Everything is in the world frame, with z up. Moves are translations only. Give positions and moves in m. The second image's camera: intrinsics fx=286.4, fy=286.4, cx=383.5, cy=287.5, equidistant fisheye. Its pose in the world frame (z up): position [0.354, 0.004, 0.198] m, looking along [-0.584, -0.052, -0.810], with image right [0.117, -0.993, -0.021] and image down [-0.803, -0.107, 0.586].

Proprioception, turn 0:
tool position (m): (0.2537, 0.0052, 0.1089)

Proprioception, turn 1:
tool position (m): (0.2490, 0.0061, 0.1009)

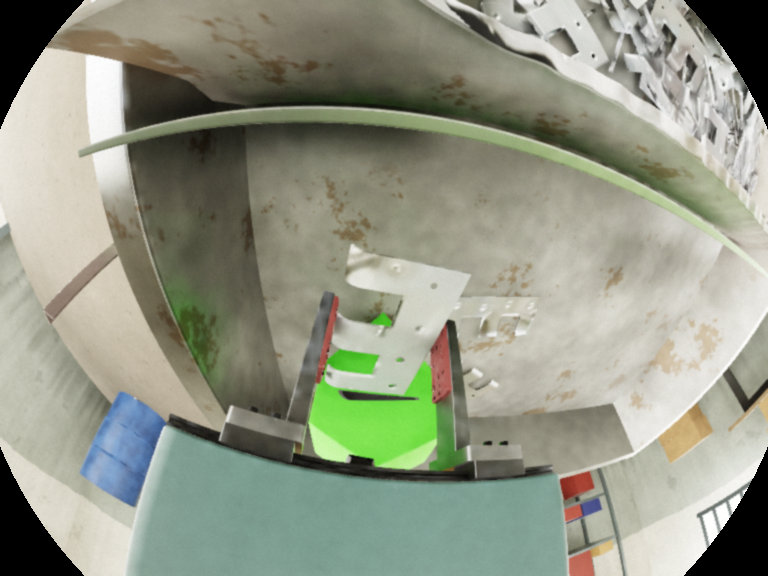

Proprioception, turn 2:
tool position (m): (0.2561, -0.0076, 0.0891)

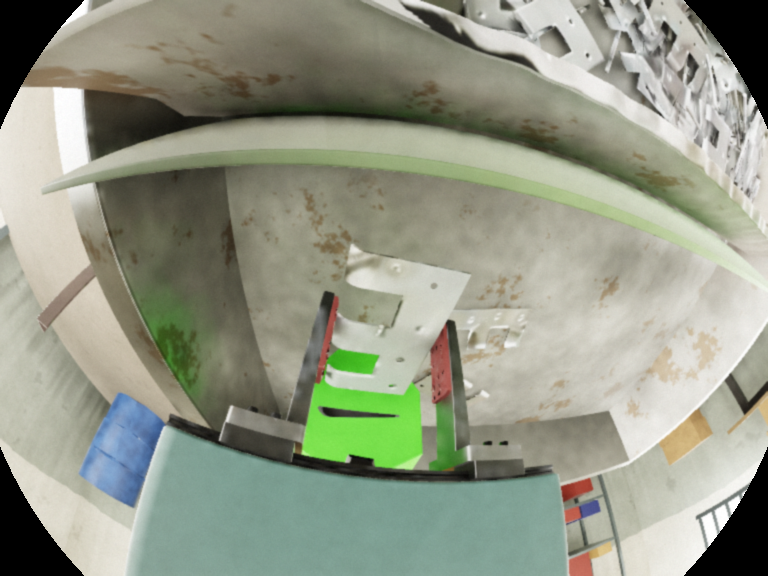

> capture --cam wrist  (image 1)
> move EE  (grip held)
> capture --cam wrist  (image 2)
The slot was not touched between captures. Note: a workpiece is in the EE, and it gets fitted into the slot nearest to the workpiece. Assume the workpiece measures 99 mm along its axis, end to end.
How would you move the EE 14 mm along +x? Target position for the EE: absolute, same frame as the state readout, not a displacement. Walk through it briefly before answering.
Now at (0.2561, -0.0076, 0.0891)
Move by (0.0140, 0.0000, 0.0000)
x: 0.2561 + 0.0140 = 0.2701
y: -0.0076 + 0.0000 = -0.0076
z: 0.0891 + 0.0000 = 0.0891
Answer: (0.2701, -0.0076, 0.0891)
